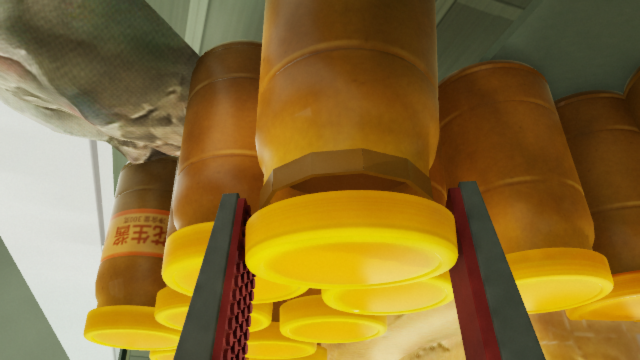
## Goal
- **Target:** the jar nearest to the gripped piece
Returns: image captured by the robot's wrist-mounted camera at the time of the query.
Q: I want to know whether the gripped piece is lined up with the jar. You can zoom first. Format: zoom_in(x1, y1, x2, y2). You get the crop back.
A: zoom_in(210, 50, 520, 360)
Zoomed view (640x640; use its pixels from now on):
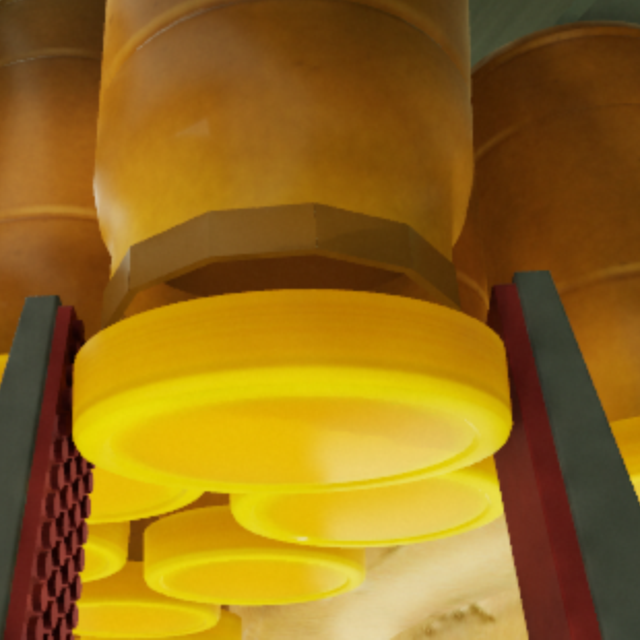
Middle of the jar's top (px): [281, 342]
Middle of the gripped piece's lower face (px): [287, 373]
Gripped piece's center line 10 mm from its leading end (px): [290, 444]
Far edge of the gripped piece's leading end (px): [289, 430]
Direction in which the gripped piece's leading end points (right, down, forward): [-0.01, -0.91, 0.42]
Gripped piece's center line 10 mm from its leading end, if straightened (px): [290, 442]
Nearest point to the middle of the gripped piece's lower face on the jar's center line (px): [282, 385]
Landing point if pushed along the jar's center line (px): [285, 329]
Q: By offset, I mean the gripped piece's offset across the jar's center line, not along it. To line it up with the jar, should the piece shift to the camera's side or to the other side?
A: the other side
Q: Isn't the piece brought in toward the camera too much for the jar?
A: Yes
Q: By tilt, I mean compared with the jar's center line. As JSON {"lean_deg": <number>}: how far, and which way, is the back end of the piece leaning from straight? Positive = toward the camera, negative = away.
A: {"lean_deg": -6}
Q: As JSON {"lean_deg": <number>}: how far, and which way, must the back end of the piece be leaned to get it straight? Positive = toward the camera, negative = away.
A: {"lean_deg": 6}
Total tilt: 6 deg
